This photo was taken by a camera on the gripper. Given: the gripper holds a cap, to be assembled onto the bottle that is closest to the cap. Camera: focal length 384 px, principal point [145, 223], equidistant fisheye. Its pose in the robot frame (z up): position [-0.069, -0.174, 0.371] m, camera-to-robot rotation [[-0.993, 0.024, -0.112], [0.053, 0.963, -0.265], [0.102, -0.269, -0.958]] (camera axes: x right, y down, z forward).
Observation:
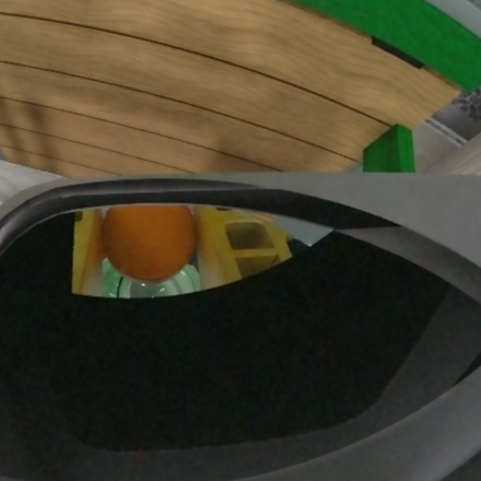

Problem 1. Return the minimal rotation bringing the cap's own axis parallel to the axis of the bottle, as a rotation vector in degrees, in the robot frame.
[2, -6, 0]

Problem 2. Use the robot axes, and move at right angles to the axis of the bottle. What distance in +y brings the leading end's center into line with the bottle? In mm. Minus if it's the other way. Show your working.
Move right ≈ 4.8 mm, along [-1.00, 0.05, 0.00]
Move down in the image ≈ 17.1 mm, along [0.05, 1.00, 0.00]
y: 4.8 × 0.05 + 17.1 × 1.0 = 17.3 mm
Answer: 17.3

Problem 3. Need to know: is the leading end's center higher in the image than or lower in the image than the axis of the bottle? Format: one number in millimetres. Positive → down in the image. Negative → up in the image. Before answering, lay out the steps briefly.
Leading end at [148, 239], bottle at [161, 292]
Gap along the axis ≈ 3.4 mm
Pushed straight on, it lands at [147, 242]
Its miss has a component of 49.8 px up in the image
Scale that way ≈ 2.91 px/mm
Offset = 49.8 / 2.91 = 17.1 mm
Answer: -17.1

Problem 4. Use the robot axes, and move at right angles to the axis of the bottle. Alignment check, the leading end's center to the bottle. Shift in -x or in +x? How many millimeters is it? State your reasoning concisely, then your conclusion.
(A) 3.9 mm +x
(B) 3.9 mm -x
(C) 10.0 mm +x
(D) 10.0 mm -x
Move right ≈ 4.8 mm, along [-1.00, 0.05, 0.00]
Move down in the image ≈ 17.1 mm, along [0.05, 1.00, 0.00]
x: 4.8 × -1.0 + 17.1 × 0.05 = -3.9 mm
Answer: B

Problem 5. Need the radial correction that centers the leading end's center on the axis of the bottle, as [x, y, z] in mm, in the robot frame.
[-3.9, 17.4, 0.0]

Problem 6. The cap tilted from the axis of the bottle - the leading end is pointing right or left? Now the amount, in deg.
6 degrees right

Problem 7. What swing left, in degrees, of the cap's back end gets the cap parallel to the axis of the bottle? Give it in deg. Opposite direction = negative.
-6
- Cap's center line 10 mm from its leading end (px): [148, 233]
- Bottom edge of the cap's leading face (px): [148, 284]
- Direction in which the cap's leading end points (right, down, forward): [0.00, 0.23, 0.97]
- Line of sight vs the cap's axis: 11 degrees
